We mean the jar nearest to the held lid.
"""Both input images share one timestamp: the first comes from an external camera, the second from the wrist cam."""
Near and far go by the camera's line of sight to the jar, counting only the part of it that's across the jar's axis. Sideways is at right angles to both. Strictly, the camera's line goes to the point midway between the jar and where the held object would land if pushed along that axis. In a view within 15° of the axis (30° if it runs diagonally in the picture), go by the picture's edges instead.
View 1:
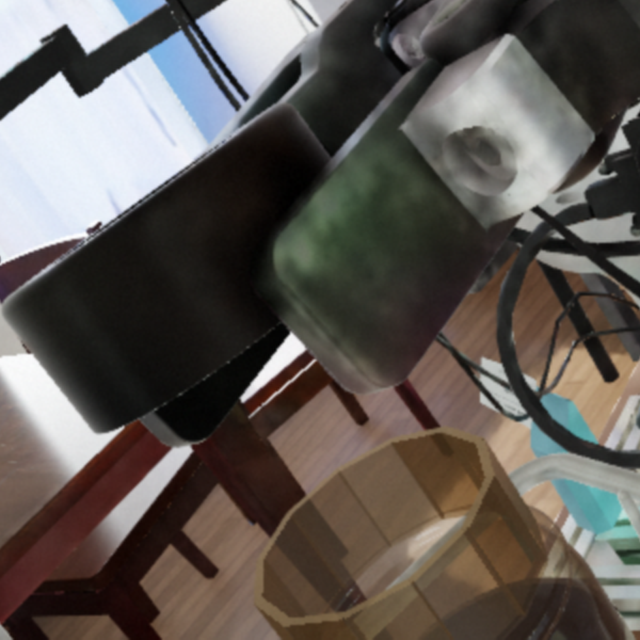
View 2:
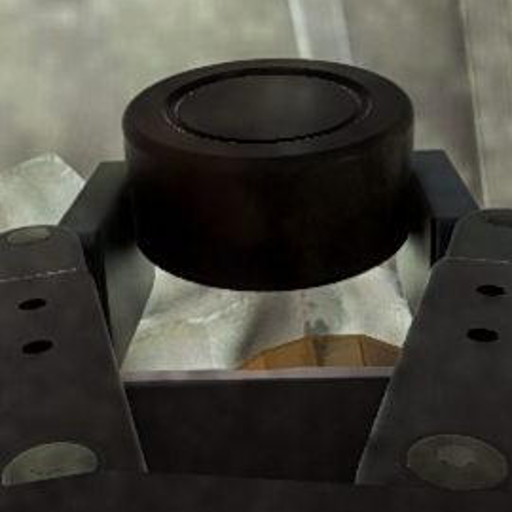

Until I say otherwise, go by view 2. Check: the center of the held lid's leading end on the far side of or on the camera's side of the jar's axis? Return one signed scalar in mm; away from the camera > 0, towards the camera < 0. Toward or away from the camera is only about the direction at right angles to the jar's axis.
0.0
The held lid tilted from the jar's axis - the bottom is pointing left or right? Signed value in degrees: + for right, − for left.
-10
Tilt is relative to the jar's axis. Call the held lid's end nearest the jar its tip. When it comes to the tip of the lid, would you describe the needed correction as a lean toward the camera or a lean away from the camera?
Toward
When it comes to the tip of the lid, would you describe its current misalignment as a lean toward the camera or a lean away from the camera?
Away
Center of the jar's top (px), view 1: [370, 518]
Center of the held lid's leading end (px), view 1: [237, 323]
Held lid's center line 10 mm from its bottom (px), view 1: [189, 261]
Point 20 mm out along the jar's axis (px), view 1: [295, 408]
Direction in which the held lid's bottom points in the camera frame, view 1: [0.57, 0.80, 0.20]
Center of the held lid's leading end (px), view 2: [271, 218]
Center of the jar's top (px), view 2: [313, 393]
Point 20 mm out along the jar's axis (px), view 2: [290, 295]
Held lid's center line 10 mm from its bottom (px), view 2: [270, 161]
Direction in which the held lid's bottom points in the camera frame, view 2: [0.04, 0.88, 0.48]
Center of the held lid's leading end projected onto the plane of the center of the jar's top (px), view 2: [312, 394]
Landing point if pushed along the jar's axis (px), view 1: [371, 518]
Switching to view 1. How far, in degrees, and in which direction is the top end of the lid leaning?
3° to the left
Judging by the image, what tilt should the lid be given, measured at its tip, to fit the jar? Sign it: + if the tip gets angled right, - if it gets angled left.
-3°
